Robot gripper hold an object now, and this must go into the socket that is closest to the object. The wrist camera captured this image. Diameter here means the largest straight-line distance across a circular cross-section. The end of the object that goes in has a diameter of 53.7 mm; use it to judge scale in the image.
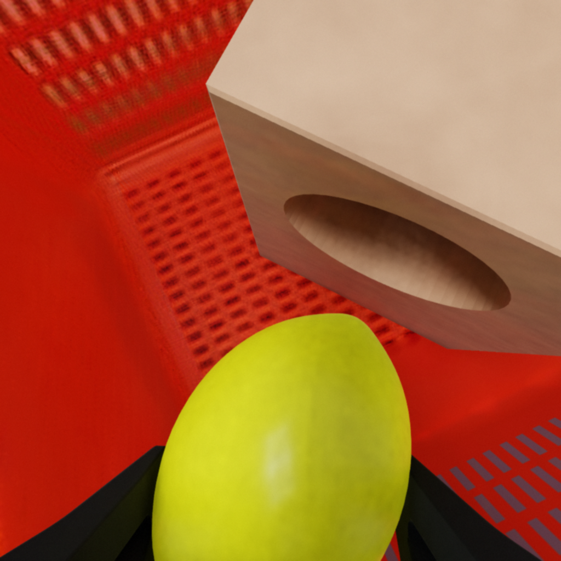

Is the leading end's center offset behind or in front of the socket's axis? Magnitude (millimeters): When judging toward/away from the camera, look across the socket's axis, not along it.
In front, 3.7 mm
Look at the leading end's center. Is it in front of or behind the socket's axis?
In front
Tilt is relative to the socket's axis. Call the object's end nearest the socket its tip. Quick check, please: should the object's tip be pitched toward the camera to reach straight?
No
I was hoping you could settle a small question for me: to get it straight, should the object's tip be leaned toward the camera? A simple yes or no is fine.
No
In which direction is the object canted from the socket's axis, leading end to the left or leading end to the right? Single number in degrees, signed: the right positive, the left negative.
0
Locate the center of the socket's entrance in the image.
(386, 257)
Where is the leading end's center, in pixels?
(356, 317)
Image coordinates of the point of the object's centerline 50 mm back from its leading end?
(261, 508)
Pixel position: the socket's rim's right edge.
(501, 308)
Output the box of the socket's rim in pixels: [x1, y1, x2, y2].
[283, 194, 510, 310]
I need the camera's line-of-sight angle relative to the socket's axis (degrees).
74°
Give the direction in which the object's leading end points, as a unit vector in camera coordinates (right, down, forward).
[0.45, -0.89, 0.02]
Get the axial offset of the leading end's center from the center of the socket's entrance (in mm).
17.2 mm
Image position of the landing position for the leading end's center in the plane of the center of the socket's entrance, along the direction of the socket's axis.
(387, 253)
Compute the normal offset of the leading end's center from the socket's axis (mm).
3.7 mm
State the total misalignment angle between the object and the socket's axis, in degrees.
6°
